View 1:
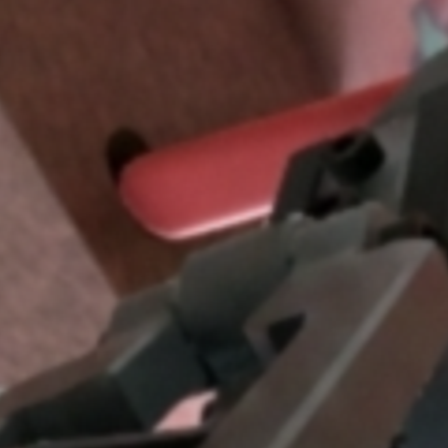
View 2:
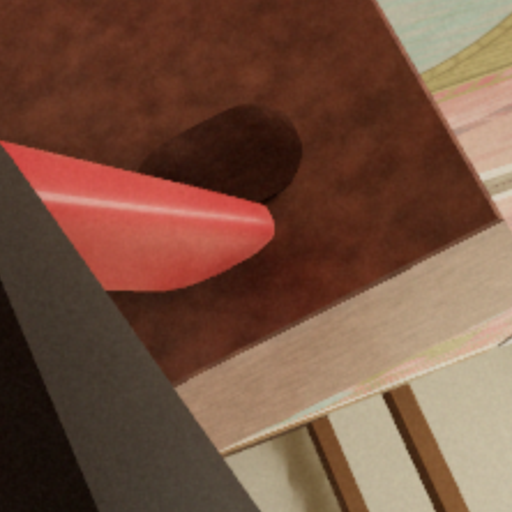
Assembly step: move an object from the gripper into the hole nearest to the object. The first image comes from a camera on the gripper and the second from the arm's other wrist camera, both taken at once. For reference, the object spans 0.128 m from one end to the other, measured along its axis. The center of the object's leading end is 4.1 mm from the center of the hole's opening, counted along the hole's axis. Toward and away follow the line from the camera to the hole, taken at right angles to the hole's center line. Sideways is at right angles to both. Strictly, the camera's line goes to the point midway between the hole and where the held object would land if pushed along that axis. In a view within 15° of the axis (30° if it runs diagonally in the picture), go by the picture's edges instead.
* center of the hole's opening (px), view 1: (142, 184)
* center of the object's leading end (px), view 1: (131, 205)
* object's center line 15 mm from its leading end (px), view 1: (203, 185)
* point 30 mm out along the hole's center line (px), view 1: (300, 146)
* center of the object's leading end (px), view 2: (229, 250)
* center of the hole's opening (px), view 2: (215, 170)
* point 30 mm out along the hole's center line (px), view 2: (113, 103)
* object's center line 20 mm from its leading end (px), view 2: (152, 240)
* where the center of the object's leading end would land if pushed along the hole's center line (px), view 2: (240, 256)
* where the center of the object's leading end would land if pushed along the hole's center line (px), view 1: (111, 210)

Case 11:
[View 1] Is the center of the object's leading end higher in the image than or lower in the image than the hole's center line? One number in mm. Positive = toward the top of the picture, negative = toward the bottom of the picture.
-3.0

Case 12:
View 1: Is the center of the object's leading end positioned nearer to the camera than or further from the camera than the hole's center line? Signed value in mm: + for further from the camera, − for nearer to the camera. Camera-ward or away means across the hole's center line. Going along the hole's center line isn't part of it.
-9.0

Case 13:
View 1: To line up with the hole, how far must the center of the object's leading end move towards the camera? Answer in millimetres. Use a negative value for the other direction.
-9.0

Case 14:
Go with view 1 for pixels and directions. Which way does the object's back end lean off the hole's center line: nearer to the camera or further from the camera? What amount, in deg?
5.3° nearer

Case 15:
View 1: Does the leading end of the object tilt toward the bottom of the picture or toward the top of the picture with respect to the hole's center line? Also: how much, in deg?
2.6° down

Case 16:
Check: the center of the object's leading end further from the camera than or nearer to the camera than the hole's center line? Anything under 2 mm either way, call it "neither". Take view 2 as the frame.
nearer

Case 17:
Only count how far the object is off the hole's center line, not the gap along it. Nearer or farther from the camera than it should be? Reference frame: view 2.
nearer
